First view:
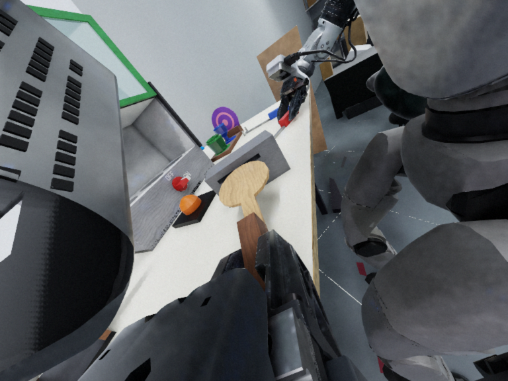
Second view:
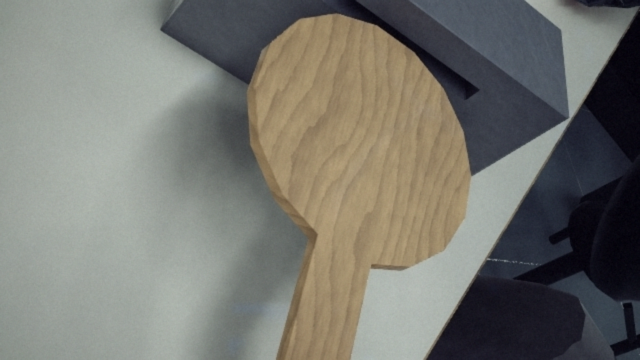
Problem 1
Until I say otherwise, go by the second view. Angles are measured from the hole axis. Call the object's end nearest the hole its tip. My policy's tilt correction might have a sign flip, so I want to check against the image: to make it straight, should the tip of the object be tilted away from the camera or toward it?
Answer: The tip should be tilted away from the camera.
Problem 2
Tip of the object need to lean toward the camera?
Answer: No
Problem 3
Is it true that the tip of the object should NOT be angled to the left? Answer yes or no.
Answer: no
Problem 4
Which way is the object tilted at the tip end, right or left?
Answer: Right
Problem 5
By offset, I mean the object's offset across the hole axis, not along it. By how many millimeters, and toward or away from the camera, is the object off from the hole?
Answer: 1.2 mm toward the camera.
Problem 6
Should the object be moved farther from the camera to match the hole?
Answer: Yes
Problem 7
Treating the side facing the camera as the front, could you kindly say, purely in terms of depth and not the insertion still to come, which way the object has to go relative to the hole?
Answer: Toward the back
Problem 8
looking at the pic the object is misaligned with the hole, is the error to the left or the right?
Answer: to the right
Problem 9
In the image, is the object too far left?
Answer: No
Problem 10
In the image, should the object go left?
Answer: Yes
